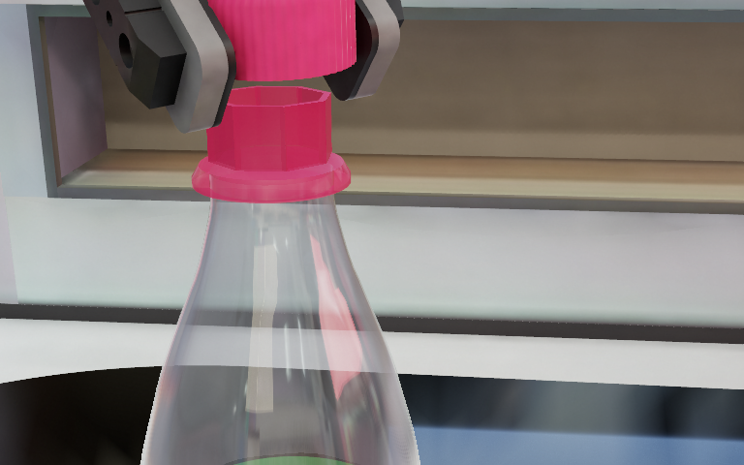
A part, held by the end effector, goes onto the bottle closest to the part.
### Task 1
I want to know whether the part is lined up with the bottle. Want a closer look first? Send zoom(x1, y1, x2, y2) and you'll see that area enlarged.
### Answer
zoom(170, 0, 430, 260)
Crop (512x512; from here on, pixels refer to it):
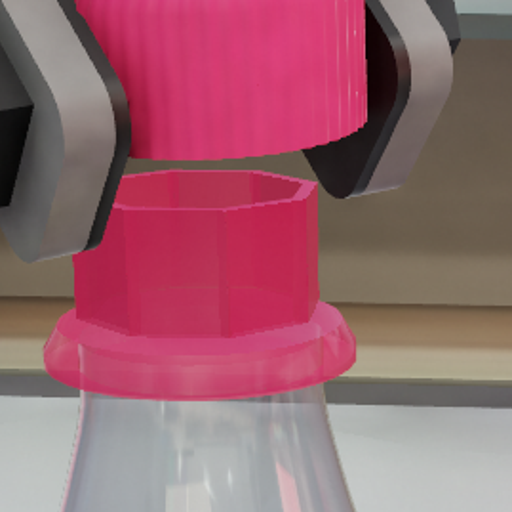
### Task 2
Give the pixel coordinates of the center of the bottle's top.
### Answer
(196, 189)
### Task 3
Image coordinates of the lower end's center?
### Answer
(213, 122)
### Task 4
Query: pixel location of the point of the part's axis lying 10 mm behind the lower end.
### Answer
(207, 19)
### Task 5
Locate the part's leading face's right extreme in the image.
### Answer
(366, 115)
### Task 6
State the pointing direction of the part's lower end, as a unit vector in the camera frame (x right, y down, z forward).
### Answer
[0.02, 0.92, 0.40]
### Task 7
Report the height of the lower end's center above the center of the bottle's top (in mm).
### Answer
6.6 mm
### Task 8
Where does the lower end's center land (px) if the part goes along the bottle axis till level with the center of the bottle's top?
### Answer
(215, 188)
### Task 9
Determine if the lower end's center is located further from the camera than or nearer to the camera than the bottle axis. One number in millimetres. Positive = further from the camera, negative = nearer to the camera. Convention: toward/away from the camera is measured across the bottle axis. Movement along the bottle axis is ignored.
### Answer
+0.2
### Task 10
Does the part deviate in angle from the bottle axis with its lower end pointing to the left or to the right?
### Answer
Right
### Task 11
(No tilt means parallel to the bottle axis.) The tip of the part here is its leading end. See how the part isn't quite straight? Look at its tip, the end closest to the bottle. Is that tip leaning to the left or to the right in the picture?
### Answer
Right
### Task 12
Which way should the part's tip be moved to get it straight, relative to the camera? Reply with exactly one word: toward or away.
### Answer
toward
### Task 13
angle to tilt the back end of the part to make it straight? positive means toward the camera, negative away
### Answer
-5°
